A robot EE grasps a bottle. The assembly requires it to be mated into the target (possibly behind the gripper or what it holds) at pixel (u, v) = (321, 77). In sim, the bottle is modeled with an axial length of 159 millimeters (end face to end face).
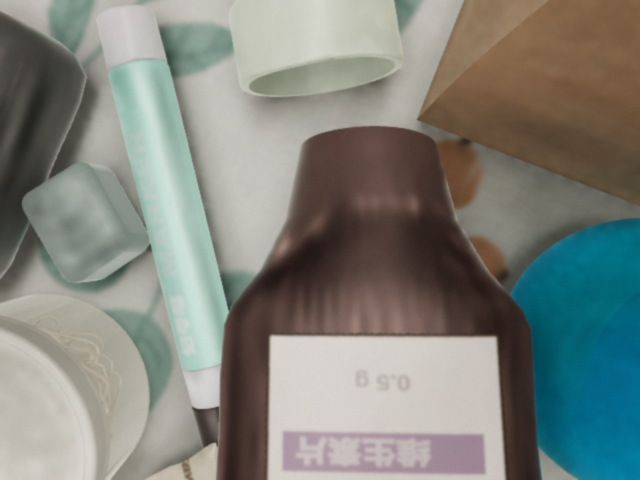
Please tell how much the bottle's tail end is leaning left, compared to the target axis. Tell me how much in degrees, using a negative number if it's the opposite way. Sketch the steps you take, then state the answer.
Leading end at [367, 151]
50 mm back along its center line: [367, 371]
If it were straight, that would be at [395, 359]
The difference has a component of 29.8 px left
At about 4.39 px/mm, that's 29.8 / 4.39 = 6.8 mm
Its tail end leans asin(6.8 / 50) = 8° that way, so its leading end points right
So: 8

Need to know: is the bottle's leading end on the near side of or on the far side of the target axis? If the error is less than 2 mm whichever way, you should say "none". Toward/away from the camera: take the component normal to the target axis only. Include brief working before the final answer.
Leading end at [367, 151], target at [321, 77]
Gap along the axis ≈ 19.5 mm
Pushed straight in, it lands at [356, 67]
Its miss has a component of 4.7 px to the near side
Scale that way ≈ 0.93 px/mm
Offset = 4.7 / 0.93 = 5.1 mm
So: near side

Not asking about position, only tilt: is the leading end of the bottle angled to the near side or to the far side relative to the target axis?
far side

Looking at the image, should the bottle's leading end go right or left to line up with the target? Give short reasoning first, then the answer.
Leading end at [367, 151], target at [321, 77]
Gap along the axis ≈ 19.5 mm
Pushed straight in, it lands at [356, 67]
Its miss has a component of 35.7 px right
Scale that way ≈ 4.25 px/mm
Offset = 35.7 / 4.25 = 8.4 mm
So: left
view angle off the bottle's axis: 70°
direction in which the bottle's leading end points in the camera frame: [0.02, -0.98, 0.19]
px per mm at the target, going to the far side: 0.9
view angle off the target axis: 78°
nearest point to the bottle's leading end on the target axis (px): [333, 158]
